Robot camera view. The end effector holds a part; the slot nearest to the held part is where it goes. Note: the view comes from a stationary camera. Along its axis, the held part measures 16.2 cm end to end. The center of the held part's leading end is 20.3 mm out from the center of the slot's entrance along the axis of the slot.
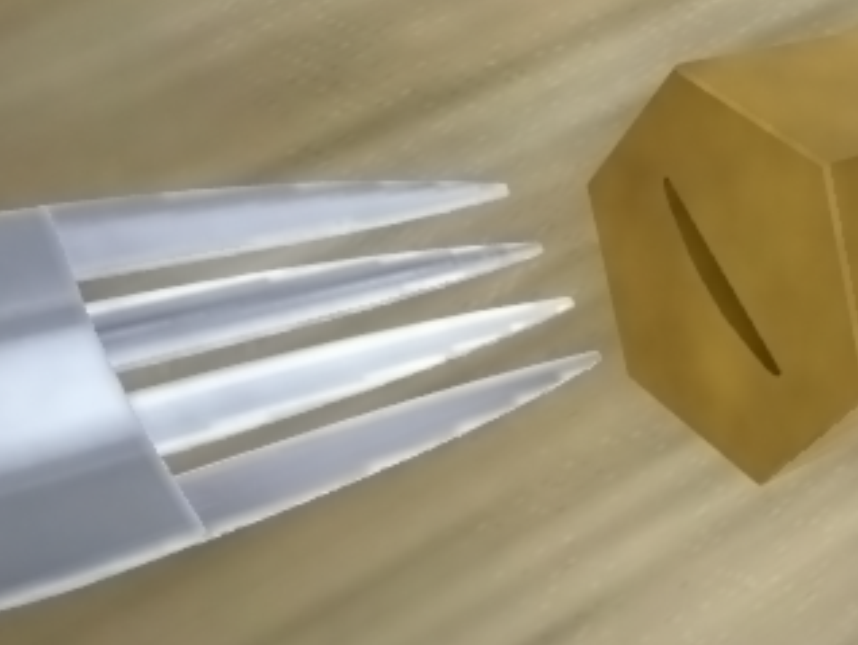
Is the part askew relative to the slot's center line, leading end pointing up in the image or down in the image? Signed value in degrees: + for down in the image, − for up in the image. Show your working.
Leading end at (557, 272)
30 mm back along its center line: (205, 361)
If it were straight, that would be at (199, 377)
The difference has a component of 13.8 px up in the image
At about 14.18 px/mm, that's 13.8 / 14.18 = 1.0 mm
Its tail end leans asin(1.0 / 30) = 2° that way, so its leading end points down in the image
So: 2
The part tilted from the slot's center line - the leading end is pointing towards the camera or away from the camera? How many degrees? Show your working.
Leading end at (557, 272)
30 mm back along its center line: (205, 361)
If it were straight, that would be at (199, 377)
The difference has a component of 9.2 px towards the camera
At about 5.25 px/mm, that's 9.2 / 5.25 = 1.8 mm
Its tail end leans asin(1.8 / 30) = 3° that way, so its leading end points away from the camera
So: 3° away
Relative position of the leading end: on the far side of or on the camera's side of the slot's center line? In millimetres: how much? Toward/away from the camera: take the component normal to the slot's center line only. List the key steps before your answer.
Leading end at (557, 272), slot at (715, 281)
Gap along the axis ≈ 20.3 mm
Pushed straight in, it lands at (736, 219)
Its miss has a component of 38.6 px towards the camera
Scale that way ≈ 6.35 px/mm
Offset = 38.6 / 6.35 = 6.1 mm
So: 6.1 mm to the camera's side
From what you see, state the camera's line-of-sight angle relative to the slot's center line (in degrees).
53
